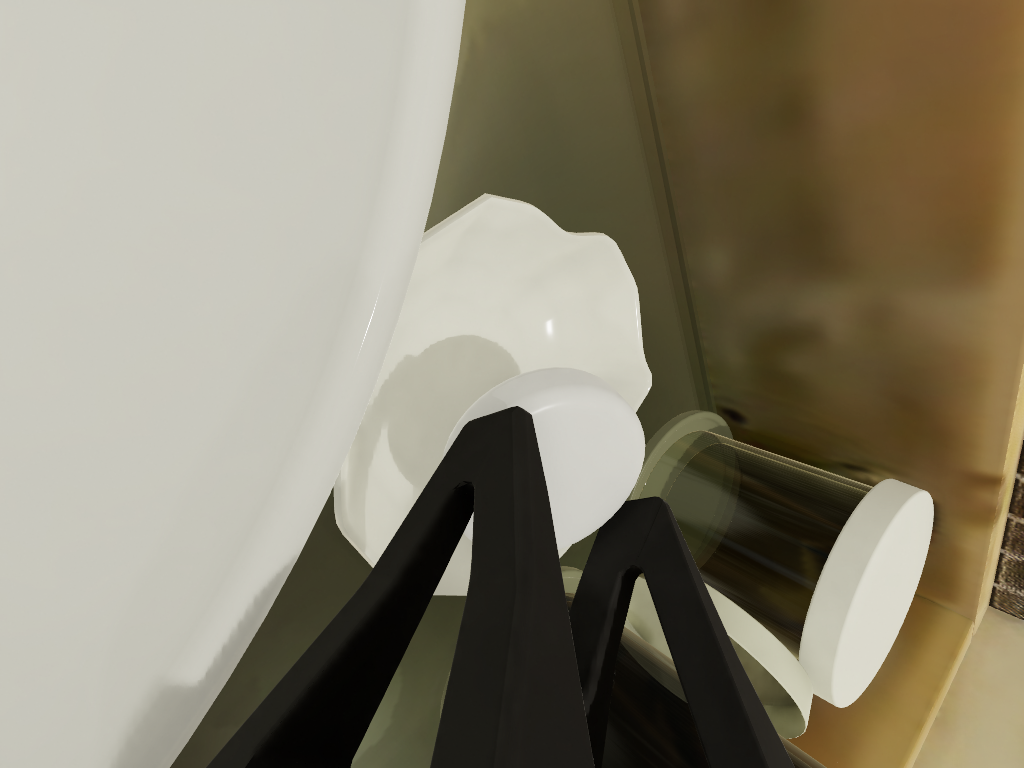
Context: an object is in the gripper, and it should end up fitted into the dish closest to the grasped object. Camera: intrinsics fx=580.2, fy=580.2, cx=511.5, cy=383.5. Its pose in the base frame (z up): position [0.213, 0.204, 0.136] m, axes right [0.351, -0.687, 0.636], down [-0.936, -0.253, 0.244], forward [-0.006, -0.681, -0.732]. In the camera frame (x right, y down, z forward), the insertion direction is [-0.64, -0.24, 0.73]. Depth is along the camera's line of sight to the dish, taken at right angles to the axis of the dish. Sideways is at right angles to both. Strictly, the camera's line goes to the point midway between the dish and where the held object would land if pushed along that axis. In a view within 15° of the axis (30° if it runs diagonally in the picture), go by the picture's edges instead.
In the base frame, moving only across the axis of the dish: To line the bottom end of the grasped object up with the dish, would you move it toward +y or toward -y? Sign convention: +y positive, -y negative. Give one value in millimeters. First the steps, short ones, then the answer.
Move toward the bottom of the picture ≈ -7.0 mm, along [-1.00, 0.09, 0.00]
Move further from the camera ≈ 3.1 mm, along [-0.09, -1.00, 0.00]
y: -7.0 × 0.09 + 3.1 × -1.0 = -3.7 mm
Answer: -3.7
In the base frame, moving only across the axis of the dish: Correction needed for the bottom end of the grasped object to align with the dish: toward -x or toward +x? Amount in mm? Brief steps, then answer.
Move toward the bottom of the picture ≈ -7.0 mm, along [-1.00, 0.09, 0.00]
Move further from the camera ≈ 3.1 mm, along [-0.09, -1.00, 0.00]
x: -7.0 × -1.0 + 3.1 × -0.09 = 6.7 mm
Answer: +x, 6.7 mm
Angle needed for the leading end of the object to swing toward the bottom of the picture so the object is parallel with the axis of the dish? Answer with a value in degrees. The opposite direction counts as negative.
21
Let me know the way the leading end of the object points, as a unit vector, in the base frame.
[0.34, -0.18, -0.92]
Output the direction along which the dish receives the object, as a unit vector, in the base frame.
[0.00, 0.00, -1.00]
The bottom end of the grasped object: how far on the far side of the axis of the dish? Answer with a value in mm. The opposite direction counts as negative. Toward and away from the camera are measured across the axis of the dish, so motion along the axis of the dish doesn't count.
-3.1
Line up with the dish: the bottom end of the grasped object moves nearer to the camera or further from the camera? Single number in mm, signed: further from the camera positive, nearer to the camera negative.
3.1
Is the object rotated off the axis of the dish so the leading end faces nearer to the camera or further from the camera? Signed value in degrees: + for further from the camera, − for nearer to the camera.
9
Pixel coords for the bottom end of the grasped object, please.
(533, 448)
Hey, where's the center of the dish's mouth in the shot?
(523, 410)
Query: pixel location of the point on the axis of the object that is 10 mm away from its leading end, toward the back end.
(551, 476)
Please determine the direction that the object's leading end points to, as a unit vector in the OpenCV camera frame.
[-0.34, -0.50, 0.80]
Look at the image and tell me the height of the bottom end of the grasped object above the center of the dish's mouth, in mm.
11.1 mm
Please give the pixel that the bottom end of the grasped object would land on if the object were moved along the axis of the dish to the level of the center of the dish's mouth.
(502, 433)
